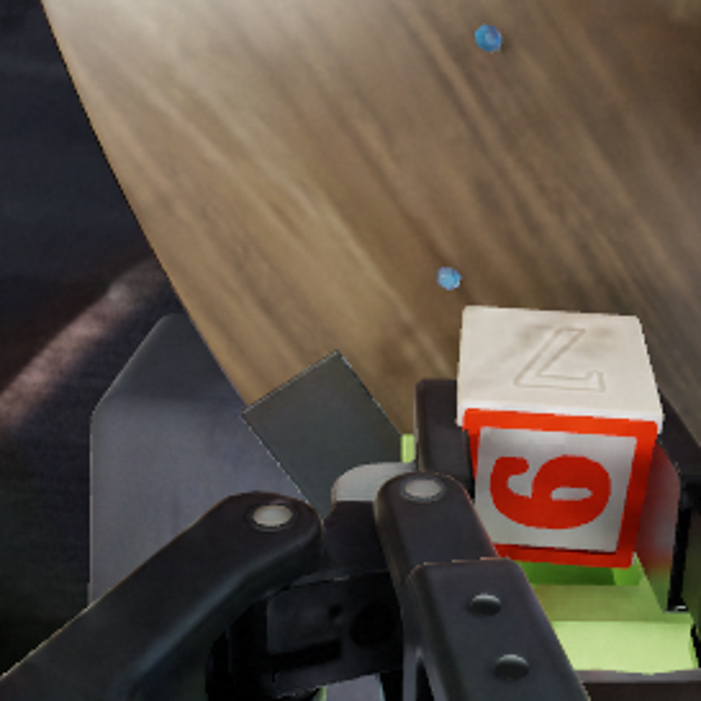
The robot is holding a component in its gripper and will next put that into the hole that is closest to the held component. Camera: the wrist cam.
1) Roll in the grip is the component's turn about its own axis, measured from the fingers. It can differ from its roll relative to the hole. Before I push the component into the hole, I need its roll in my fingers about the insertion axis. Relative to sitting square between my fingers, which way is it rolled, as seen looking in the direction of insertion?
Clockwise
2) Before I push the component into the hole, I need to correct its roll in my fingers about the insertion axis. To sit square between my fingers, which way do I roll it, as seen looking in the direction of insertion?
Counterclockwise
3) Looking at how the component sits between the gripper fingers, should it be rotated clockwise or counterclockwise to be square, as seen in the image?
Counterclockwise
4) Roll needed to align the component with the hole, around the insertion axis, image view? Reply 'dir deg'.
ccw 4
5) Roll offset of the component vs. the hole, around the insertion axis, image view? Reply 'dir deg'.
cw 4
